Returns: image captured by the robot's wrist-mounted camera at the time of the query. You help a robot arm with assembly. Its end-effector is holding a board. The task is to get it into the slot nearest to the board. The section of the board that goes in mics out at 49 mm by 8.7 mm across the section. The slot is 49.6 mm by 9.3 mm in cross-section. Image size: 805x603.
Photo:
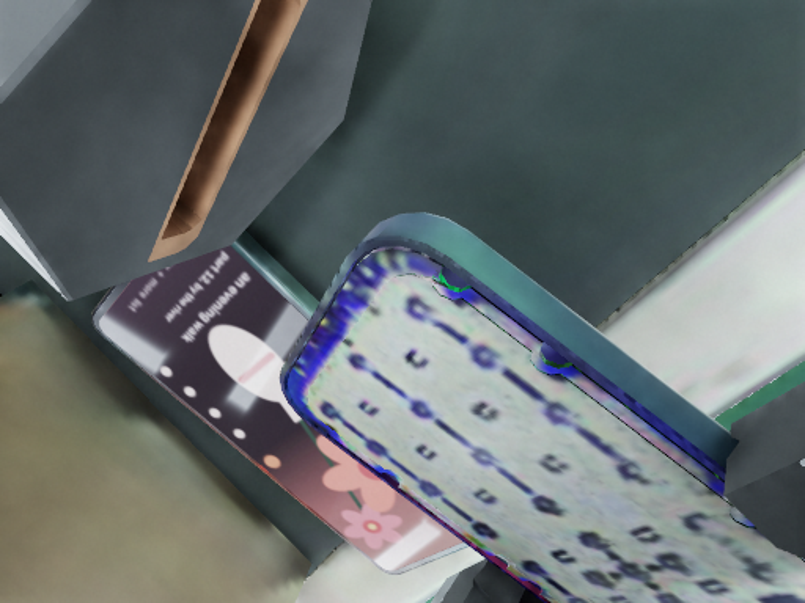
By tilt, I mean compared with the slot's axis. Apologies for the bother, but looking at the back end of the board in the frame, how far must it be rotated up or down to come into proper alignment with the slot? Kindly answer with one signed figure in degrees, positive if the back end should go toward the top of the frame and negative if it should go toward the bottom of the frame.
-6°

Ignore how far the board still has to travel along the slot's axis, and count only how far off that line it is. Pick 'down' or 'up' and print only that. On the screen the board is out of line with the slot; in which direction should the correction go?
up

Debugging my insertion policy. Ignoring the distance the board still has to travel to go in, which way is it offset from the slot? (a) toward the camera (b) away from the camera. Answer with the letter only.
a

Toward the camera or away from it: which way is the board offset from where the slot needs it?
Toward

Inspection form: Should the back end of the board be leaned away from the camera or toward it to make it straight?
The back end should be leaned 6° toward the camera.

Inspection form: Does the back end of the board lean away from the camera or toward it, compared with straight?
The back end leans 6° away from the camera.
